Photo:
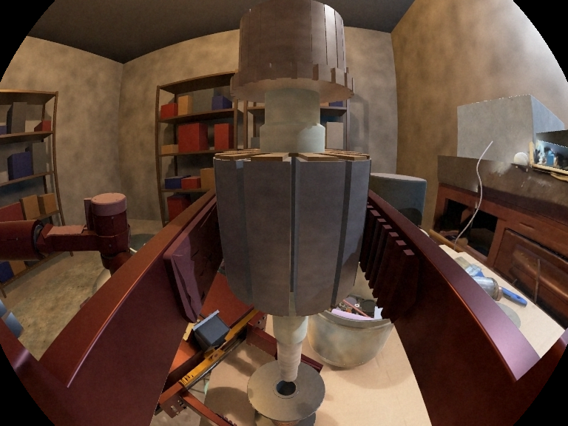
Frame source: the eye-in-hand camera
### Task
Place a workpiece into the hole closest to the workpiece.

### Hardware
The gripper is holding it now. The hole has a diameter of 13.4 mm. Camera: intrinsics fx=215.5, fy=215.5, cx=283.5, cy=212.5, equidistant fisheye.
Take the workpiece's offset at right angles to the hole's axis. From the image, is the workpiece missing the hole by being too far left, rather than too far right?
No
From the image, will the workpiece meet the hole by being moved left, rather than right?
Yes
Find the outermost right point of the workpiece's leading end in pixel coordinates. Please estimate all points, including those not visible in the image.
(297, 375)
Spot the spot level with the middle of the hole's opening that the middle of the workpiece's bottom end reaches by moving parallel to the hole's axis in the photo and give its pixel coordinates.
(287, 395)
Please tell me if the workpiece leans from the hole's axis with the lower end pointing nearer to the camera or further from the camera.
further
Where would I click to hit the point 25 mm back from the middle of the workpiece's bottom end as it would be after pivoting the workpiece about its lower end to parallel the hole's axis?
(289, 352)
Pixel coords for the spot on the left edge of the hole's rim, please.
(276, 387)
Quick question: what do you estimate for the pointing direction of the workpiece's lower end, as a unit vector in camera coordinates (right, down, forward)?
[0.00, 0.94, 0.33]
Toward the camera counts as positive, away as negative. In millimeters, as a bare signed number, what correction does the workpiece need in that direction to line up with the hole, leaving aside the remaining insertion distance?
-6.9
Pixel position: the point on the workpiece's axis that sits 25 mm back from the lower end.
(289, 354)
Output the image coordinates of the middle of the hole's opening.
(286, 387)
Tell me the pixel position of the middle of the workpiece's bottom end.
(288, 375)
